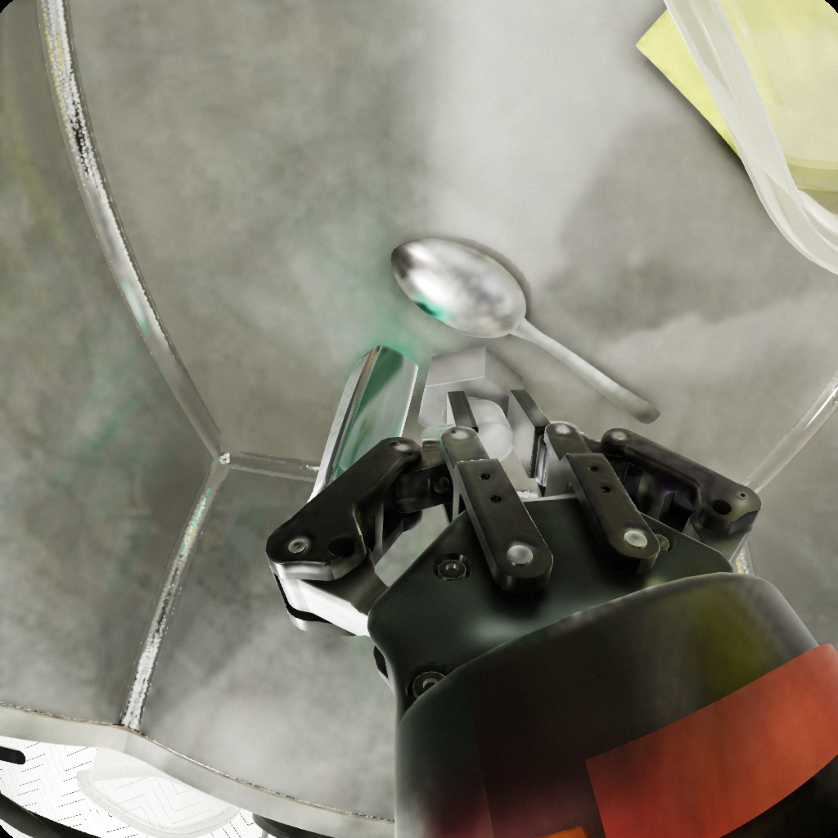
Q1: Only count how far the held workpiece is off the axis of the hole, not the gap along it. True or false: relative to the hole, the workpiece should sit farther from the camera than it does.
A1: True
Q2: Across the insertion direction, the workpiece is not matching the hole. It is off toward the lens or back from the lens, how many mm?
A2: Toward the lens, 1.4 mm.
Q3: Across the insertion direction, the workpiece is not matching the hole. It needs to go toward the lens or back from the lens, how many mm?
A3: Back from the lens, 1.4 mm.
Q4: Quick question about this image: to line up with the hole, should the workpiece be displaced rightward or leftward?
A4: It should be displaced leftward.
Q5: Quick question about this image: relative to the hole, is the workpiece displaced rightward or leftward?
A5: It's displaced rightward.
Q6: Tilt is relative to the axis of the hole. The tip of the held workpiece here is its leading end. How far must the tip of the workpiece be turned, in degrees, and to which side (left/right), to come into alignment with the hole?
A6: 14 degrees, right
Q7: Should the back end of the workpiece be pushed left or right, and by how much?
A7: Left, 14°
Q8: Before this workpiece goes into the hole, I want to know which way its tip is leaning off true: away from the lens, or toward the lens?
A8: Away from the lens
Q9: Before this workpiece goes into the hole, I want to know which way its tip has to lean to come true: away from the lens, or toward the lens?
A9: Toward the lens
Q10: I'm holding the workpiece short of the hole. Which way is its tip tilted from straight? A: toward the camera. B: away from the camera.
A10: B
